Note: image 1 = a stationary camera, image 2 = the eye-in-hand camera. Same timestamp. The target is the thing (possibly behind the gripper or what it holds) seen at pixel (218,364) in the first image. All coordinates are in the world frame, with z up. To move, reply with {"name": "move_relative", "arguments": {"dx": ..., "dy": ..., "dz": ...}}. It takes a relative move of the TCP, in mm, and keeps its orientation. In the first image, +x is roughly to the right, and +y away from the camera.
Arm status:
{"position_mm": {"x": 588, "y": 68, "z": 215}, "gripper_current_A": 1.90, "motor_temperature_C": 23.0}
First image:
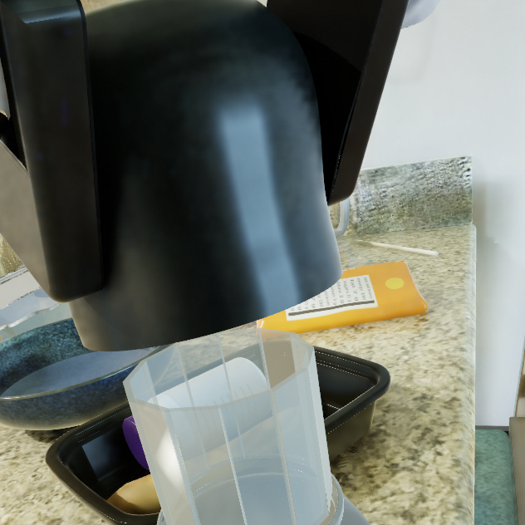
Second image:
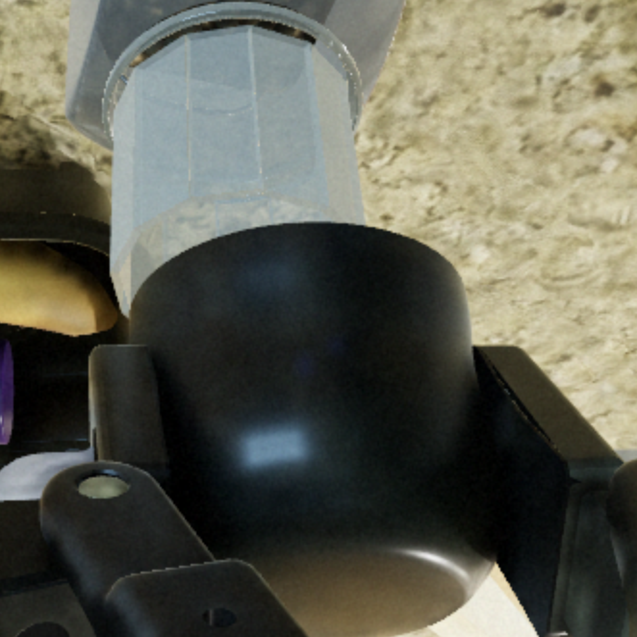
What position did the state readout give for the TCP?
{"x": 588, "y": 68, "z": 215}

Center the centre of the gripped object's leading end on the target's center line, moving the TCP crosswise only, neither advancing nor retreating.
{"name": "move_relative", "arguments": {"dx": -4, "dy": 14, "dz": 0}}
